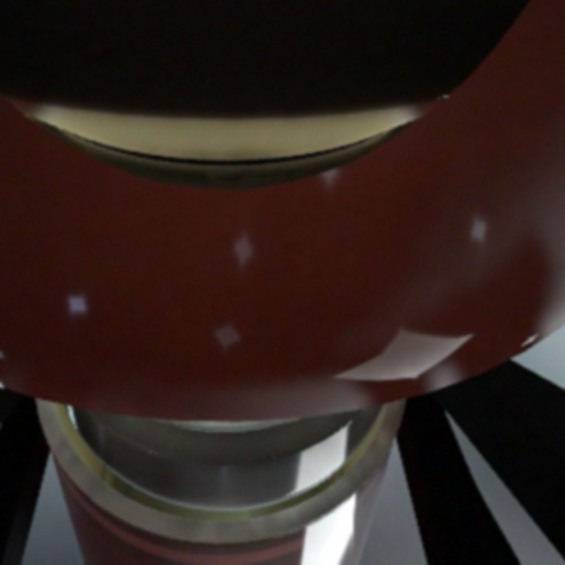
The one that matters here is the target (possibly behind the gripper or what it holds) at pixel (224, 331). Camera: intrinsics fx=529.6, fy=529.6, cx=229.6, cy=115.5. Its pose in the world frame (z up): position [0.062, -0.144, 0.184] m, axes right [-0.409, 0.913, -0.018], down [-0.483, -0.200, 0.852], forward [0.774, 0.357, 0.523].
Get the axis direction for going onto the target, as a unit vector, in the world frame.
[0.00, 0.00, -1.00]

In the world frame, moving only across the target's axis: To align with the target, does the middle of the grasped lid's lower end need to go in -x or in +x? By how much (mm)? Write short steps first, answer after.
Move right ≈ 0.4 mm, along [-0.41, 0.91, 0.00]
Move away from the camera ≈ -6.3 mm, along [0.91, 0.41, 0.00]
x: 0.4 × -0.41 + -6.3 × 0.91 = -5.9 mm
=> 5.9 mm -x

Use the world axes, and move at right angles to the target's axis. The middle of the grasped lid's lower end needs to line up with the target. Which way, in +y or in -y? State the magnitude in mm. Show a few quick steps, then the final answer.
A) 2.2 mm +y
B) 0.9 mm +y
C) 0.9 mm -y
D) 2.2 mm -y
Move right ≈ 0.4 mm, along [-0.41, 0.91, 0.00]
Move away from the camera ≈ -6.3 mm, along [0.91, 0.41, 0.00]
y: 0.4 × 0.91 + -6.3 × 0.41 = -2.2 mm
=> D

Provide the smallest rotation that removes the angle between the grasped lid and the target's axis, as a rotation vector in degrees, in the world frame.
[-1, 4, 0]

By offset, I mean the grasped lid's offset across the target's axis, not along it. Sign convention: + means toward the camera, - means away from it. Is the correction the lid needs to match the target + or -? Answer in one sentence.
The correction is +.

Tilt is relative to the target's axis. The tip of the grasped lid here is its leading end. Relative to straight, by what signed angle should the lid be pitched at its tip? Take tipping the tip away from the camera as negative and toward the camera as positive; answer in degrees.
+4°

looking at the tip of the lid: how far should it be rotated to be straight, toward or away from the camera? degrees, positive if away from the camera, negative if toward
-4°

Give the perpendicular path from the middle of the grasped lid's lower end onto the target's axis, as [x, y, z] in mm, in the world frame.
[-5.9, -2.2, 0.0]
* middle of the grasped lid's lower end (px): [222, 331]
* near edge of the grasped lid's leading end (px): [217, 541]
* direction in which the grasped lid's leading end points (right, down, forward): [0.01, -0.89, -0.46]
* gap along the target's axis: 8.5 mm
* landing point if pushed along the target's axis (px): [222, 299]
